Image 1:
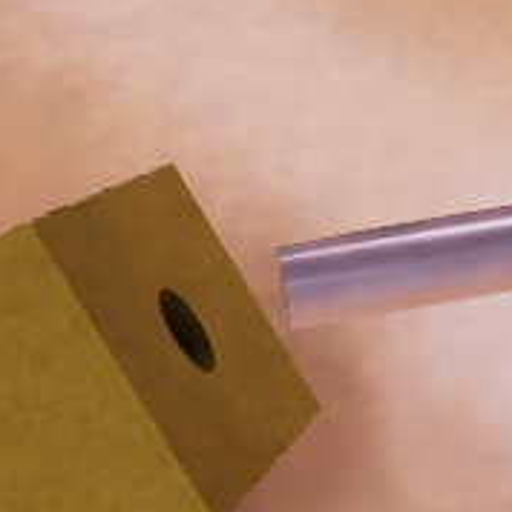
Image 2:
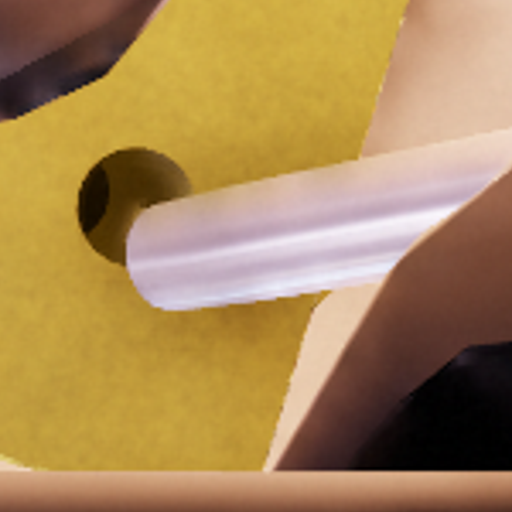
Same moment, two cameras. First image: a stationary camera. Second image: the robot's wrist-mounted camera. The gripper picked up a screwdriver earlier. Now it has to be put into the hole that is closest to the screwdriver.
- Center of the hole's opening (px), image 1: (187, 329)
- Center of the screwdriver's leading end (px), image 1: (282, 288)
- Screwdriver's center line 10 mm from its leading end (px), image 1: (388, 269)
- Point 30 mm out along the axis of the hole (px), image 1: (455, 177)
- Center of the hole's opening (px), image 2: (136, 207)
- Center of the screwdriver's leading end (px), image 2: (168, 256)
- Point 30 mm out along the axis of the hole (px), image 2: (234, 227)
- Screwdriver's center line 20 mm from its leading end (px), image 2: (353, 223)
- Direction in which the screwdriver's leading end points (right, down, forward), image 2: [-0.61, 0.23, 0.76]
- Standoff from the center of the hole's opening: 11 mm
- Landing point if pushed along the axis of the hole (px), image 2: (136, 247)
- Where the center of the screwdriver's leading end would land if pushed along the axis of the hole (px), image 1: (184, 344)
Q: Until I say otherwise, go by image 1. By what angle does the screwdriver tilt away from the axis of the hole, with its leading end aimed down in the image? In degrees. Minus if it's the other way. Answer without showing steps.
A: -20
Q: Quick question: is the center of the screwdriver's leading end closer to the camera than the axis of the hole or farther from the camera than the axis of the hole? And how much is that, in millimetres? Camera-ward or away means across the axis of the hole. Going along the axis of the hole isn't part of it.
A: 3 mm closer
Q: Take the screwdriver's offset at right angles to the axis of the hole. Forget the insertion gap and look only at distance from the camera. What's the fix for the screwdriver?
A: Move it away from the camera.
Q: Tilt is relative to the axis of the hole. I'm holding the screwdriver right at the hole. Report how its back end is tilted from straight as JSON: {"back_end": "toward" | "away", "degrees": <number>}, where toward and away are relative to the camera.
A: {"back_end": "away", "degrees": 18}
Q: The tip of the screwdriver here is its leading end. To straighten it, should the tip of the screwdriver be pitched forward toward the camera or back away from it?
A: The tip should be pitched back away from the camera.
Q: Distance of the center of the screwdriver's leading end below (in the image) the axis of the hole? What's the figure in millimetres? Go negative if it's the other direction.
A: +1
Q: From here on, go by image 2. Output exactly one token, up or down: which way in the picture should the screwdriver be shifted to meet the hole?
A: up
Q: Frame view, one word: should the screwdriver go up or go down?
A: up
